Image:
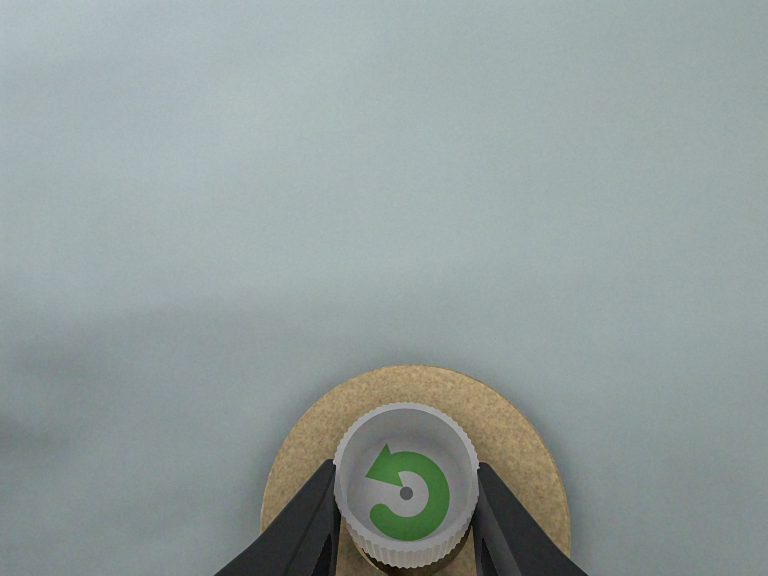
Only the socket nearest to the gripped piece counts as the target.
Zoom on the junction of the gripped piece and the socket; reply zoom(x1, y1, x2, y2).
zoom(230, 316, 490, 576)
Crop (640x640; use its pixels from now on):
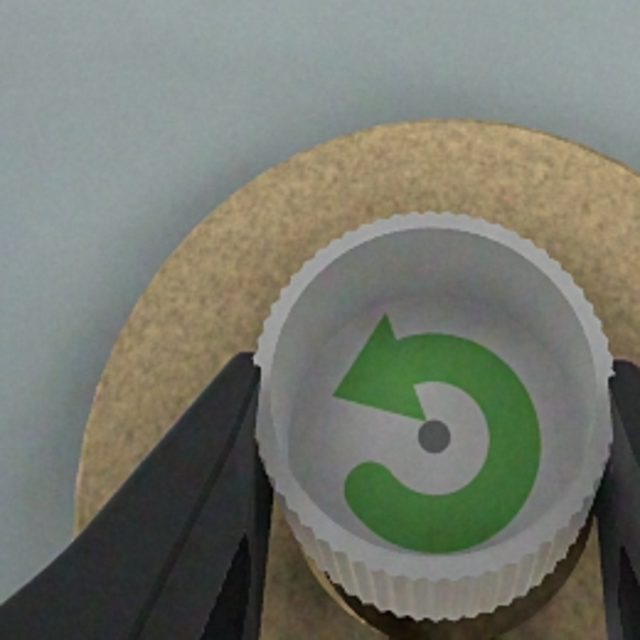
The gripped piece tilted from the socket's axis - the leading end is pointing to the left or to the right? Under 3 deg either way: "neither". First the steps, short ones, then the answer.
Leading end at (433, 442)
10 mm back along its center line: (432, 405)
If it were straight, that would be at (423, 420)
The difference has a component of 9.8 px to the right
At about 11.03 px/mm, that's 9.8 / 11.03 = 0.9 mm
Its rear end leans asin(0.9 / 10) = 5° that way, so its leading end points to the left
Answer: Left
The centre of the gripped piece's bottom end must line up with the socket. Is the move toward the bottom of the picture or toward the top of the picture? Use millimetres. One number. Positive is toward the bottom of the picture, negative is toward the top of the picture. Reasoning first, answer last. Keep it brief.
Leading end at (433, 442), socket at (439, 462)
Gap along the axis ≈ 8.4 mm
Pushed straight in, it lands at (441, 459)
Its miss has a component of 2.9 px toward the top of the picture
Scale that way ≈ 10.53 px/mm
Offset = 2.9 / 10.53 = 0.3 mm
Answer: 0.3
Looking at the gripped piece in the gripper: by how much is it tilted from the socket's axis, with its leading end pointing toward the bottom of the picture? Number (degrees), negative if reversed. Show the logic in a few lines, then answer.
Leading end at (433, 442)
10 mm back along its center line: (432, 405)
If it were straight, that would be at (423, 420)
The difference has a component of 14.5 px toward the top of the picture
At about 11.75 px/mm, that's 14.5 / 11.75 = 1.2 mm
Its rear end leans asin(1.2 / 10) = 7° that way, so its leading end points toward the bottom of the picture
Answer: 7
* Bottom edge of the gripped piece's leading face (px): (438, 624)
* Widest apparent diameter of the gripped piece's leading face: 333 px
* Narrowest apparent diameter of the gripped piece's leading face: 316 px
